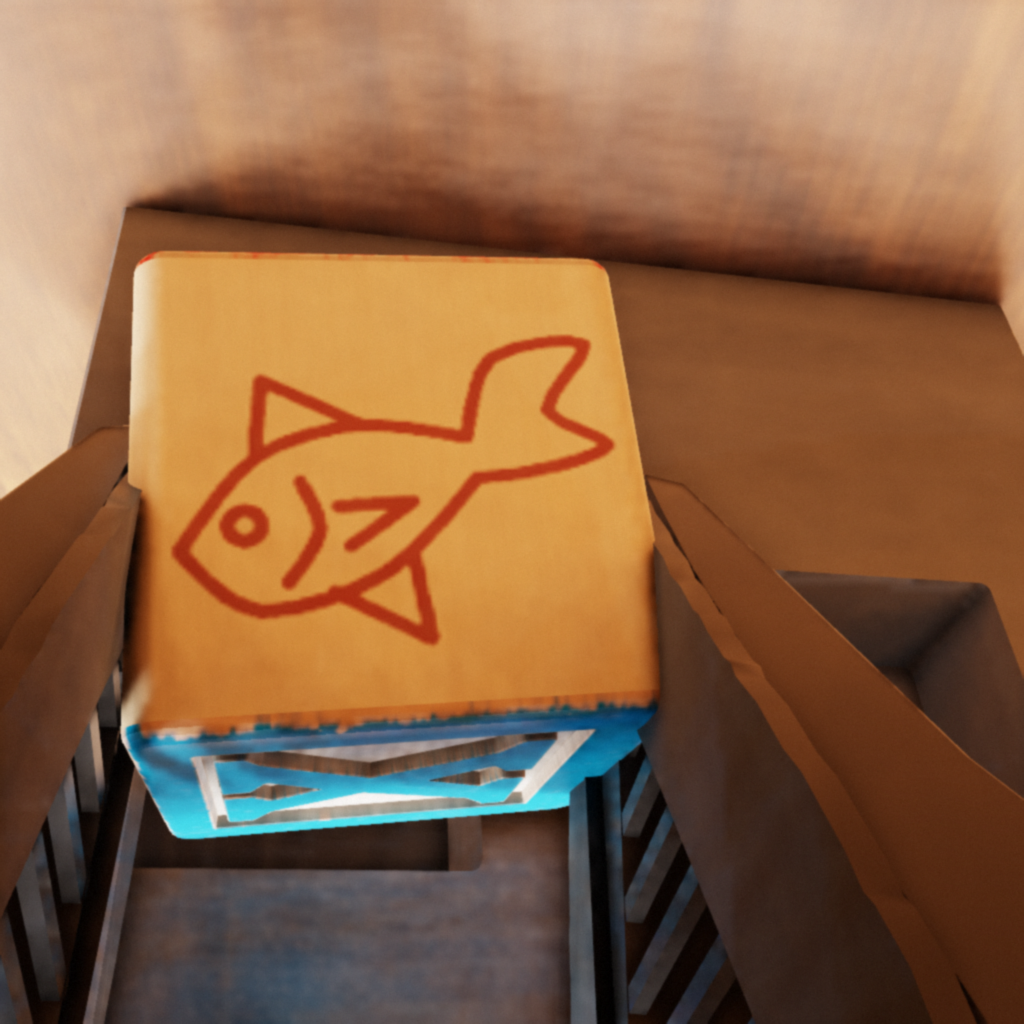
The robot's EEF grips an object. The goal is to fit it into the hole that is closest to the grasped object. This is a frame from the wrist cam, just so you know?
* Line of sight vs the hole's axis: 29°
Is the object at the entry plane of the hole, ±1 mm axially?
No
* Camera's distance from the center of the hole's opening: 10.1 cm
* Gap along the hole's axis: 10 mm
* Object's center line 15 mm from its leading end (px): (380, 562)
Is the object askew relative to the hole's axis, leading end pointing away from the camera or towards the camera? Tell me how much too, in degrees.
12° away
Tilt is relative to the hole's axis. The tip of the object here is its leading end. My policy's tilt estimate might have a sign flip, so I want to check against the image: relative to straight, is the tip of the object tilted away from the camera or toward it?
The tip is tilted away from the camera.
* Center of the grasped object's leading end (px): (366, 634)
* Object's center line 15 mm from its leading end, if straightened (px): (386, 522)
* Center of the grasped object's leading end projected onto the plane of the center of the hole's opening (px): (356, 693)
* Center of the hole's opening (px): (295, 688)
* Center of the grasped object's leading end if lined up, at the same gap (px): (300, 629)
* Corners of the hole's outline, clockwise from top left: (131, 529), (469, 550), (483, 871), (71, 866)
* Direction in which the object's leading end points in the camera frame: [-0.18, 0.42, 0.89]
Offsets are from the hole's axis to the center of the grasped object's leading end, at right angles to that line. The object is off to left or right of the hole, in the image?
Right
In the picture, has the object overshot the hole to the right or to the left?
It has overshot to the right.
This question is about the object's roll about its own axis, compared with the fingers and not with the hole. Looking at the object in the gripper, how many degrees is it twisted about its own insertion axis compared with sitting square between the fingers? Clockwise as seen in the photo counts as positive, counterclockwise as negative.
-7°
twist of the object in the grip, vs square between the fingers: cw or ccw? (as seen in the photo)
ccw
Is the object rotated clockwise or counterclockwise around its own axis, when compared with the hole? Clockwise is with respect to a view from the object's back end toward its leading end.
Counterclockwise
